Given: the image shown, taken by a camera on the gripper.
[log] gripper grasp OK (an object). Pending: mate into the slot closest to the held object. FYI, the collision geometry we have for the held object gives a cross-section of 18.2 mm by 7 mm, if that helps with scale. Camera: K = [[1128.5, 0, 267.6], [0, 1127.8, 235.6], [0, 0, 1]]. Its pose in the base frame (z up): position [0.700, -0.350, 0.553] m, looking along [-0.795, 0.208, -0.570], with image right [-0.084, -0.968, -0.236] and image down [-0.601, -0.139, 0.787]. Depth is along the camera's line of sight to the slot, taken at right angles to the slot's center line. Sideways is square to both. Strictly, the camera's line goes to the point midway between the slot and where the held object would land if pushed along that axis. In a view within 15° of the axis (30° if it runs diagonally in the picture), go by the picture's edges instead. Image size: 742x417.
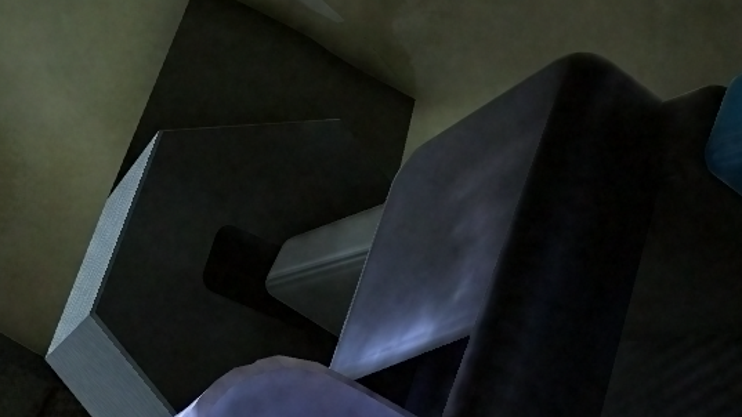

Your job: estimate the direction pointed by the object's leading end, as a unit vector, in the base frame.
[-0.78, 0.55, -0.30]
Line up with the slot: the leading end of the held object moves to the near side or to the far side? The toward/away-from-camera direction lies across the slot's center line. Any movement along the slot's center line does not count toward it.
near side
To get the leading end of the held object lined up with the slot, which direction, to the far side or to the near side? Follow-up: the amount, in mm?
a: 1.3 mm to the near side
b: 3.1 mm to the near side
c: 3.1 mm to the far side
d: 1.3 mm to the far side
b
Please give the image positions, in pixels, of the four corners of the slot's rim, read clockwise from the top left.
[220, 220], [375, 287], [357, 352], [198, 285]
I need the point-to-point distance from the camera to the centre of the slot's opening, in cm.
12.1 cm
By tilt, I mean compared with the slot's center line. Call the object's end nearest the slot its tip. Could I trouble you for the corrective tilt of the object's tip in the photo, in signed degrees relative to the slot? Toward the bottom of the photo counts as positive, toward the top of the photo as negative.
+8°
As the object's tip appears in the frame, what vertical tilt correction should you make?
Tip tilted down
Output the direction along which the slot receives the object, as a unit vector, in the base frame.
[-0.85, 0.49, -0.20]
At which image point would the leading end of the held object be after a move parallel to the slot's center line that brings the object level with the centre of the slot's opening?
[332, 309]
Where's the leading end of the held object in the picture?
[339, 305]
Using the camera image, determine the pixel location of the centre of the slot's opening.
[289, 286]
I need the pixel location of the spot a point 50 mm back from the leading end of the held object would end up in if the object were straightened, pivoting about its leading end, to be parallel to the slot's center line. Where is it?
[646, 136]
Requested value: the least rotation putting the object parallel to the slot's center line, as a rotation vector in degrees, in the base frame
[2, 6, 5]
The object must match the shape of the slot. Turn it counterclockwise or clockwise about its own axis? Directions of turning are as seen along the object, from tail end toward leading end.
counterclockwise
